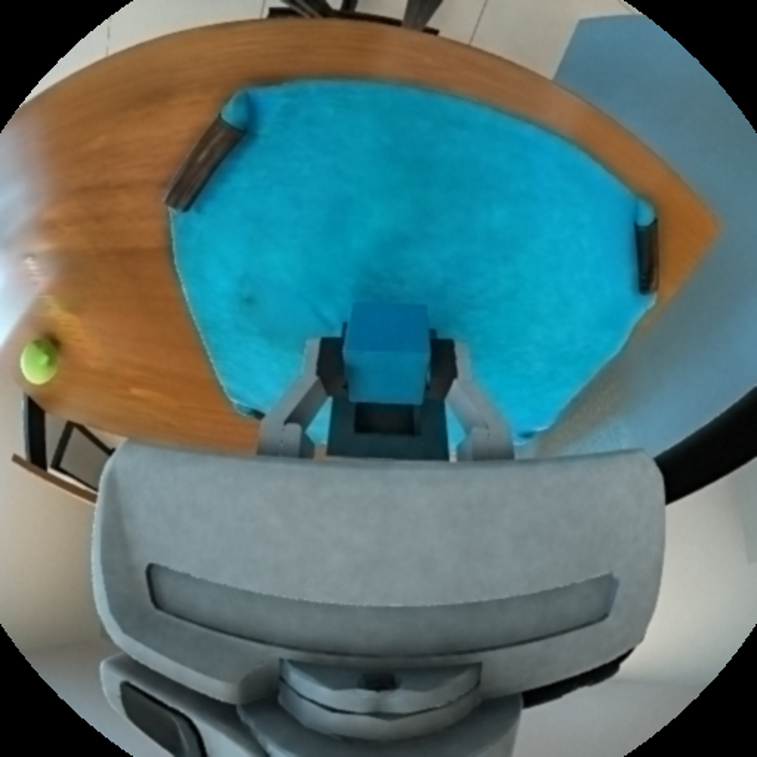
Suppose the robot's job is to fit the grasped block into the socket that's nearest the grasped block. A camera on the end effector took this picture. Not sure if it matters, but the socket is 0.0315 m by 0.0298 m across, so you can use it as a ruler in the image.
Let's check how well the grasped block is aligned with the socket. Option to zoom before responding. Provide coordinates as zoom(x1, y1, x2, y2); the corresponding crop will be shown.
zoom(310, 280, 490, 460)
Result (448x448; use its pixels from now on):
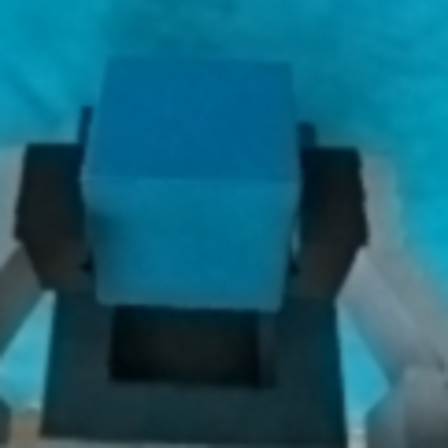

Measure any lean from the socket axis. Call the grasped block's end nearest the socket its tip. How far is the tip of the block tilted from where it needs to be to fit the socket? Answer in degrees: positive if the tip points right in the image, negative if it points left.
+5°

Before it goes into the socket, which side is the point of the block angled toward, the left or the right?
It's angled toward the right.

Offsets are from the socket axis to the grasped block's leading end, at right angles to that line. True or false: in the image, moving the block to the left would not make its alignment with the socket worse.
False

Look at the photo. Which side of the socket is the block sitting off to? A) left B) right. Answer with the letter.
A

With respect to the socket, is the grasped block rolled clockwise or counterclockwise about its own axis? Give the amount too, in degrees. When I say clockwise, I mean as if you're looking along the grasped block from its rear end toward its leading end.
Clockwise, 2 degrees
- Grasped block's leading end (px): (192, 242)
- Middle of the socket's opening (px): (192, 314)
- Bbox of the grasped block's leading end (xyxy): [97, 181, 280, 312]
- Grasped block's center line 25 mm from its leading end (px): (194, 133)
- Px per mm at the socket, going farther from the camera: 4.4
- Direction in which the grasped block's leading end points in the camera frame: [0.01, 0.63, 0.78]
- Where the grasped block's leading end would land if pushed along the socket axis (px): (180, 312)
